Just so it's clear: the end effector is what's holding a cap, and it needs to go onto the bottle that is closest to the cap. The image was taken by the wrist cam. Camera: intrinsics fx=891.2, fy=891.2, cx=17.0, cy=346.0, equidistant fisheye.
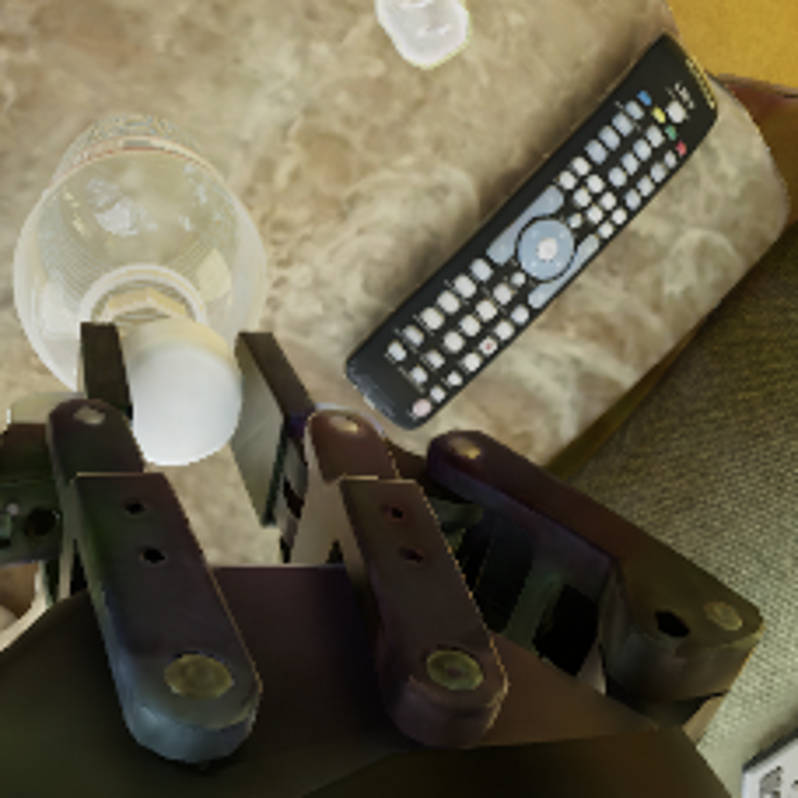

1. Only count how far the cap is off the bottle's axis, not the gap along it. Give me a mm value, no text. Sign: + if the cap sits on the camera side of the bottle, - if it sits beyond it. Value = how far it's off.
-4.9

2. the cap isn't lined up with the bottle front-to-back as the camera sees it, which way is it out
back, away from the camera

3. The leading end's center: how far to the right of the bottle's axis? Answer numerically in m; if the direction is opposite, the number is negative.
0.0047

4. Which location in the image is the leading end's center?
[170, 381]

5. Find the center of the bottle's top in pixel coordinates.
[144, 350]

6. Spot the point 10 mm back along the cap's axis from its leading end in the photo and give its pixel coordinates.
[177, 405]

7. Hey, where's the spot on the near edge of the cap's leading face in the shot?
[165, 317]

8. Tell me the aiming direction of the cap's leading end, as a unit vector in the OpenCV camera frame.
[0.02, -0.39, 0.92]

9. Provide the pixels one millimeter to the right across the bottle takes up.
5.0

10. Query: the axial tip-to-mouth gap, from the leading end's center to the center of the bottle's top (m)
0.0052 m

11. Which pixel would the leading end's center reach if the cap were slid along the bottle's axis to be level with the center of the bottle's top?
[169, 372]

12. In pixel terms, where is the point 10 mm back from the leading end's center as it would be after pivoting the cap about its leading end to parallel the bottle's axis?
[172, 402]

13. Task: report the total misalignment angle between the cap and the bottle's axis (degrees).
6°
